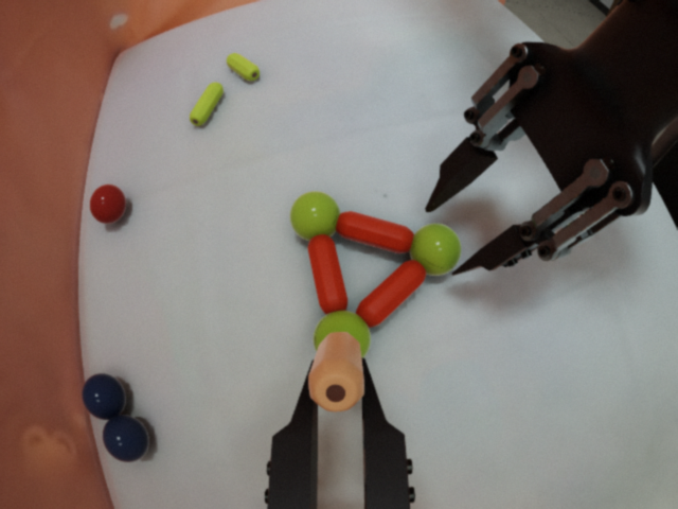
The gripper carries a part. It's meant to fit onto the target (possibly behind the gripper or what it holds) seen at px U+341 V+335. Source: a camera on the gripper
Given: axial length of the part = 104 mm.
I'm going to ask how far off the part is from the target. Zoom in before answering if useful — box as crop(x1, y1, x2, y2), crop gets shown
crop(300, 270, 410, 380)
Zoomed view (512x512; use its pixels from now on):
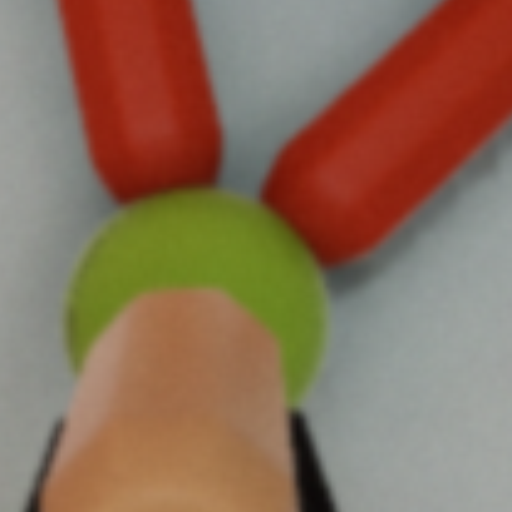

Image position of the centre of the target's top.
(192, 305)

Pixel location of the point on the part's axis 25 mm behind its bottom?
(187, 359)

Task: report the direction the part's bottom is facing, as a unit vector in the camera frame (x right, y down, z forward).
[0.03, 0.00, 1.00]

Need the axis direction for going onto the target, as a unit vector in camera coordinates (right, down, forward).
[0.04, 0.35, 0.93]

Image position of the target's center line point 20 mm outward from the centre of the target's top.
(186, 283)

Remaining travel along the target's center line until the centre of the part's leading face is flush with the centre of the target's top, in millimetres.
Can't tell exactly when looking along the axis: roughly 5 to 24 mm. A look from the side would help.

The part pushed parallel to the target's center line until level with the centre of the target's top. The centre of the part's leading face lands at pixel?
(195, 307)

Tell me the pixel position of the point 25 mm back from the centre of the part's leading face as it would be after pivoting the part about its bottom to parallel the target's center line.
(186, 266)

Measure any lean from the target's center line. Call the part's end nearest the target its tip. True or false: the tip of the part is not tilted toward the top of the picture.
False

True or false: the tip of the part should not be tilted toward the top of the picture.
True

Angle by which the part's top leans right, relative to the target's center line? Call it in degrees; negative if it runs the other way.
0
